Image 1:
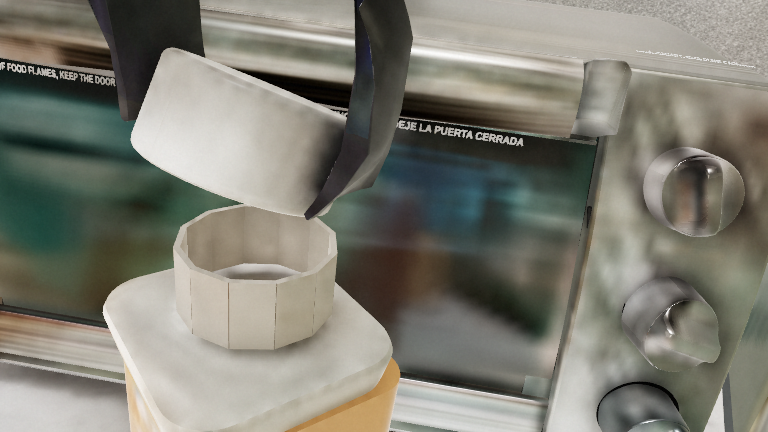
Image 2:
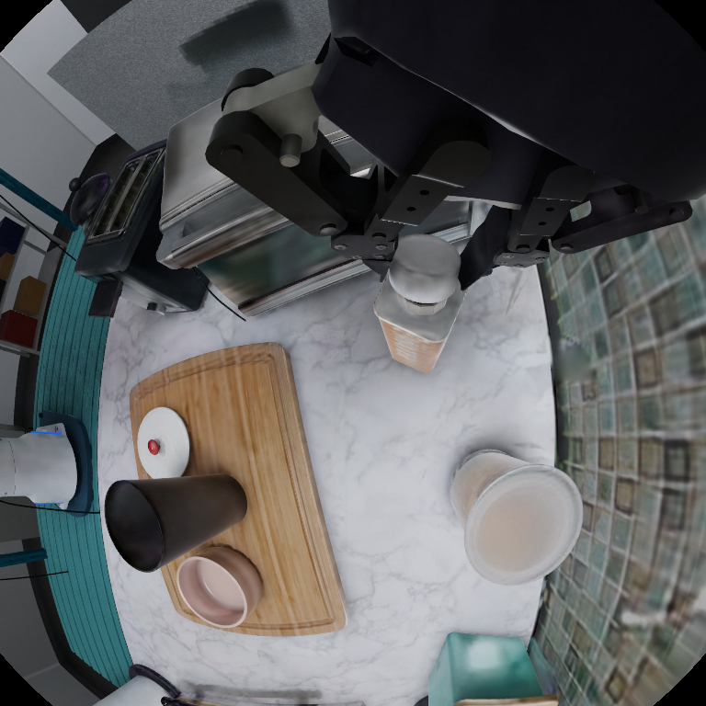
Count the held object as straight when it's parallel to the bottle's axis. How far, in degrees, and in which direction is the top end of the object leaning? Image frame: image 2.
5° to the right

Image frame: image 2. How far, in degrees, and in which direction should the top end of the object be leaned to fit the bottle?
5° to the left

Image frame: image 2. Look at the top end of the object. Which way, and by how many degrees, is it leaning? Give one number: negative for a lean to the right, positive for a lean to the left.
-5°

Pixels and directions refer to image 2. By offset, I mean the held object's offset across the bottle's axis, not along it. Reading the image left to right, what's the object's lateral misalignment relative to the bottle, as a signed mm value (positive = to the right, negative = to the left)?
-1.3 mm

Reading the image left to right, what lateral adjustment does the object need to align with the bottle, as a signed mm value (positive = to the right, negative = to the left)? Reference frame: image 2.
+1.3 mm

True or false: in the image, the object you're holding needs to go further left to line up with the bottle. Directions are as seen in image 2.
False

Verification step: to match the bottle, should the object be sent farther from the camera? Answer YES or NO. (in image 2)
YES

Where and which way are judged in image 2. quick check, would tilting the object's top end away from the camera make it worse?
yes

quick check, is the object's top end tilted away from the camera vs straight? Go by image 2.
yes

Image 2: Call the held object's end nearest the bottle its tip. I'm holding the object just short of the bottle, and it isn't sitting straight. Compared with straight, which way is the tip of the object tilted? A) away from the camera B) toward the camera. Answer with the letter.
B
